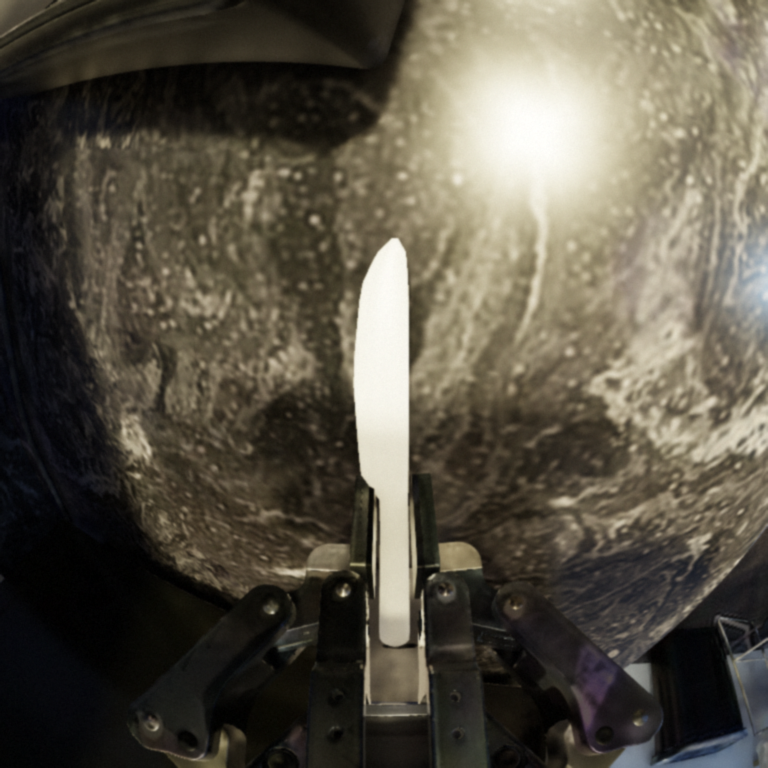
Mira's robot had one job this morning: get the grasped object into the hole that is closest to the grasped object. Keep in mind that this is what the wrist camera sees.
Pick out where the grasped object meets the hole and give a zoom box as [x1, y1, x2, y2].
[340, 570, 440, 670]
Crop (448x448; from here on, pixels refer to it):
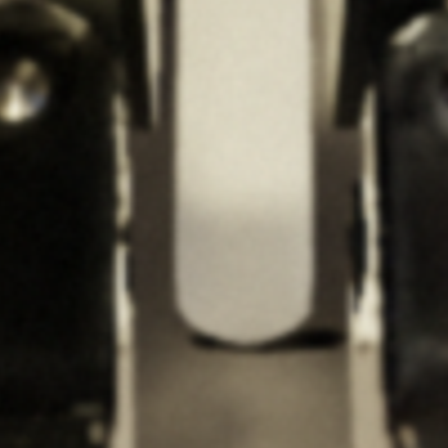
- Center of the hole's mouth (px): (268, 341)
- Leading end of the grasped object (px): (245, 337)
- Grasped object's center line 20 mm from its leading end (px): (240, 213)
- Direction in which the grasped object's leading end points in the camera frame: [0.04, 0.96, 0.26]
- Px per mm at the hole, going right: 10.3
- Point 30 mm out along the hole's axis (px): (242, 199)
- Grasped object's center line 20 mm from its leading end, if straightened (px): (227, 247)
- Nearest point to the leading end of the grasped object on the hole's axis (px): (267, 338)
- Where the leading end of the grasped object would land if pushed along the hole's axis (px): (246, 341)
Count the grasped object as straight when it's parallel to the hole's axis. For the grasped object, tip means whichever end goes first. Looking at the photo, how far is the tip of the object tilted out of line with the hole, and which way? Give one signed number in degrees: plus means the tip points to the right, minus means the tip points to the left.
-5°
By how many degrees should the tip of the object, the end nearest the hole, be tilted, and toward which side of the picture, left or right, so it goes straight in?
5° to the right
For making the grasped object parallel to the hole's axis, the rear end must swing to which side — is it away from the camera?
No
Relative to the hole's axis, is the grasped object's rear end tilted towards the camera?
No
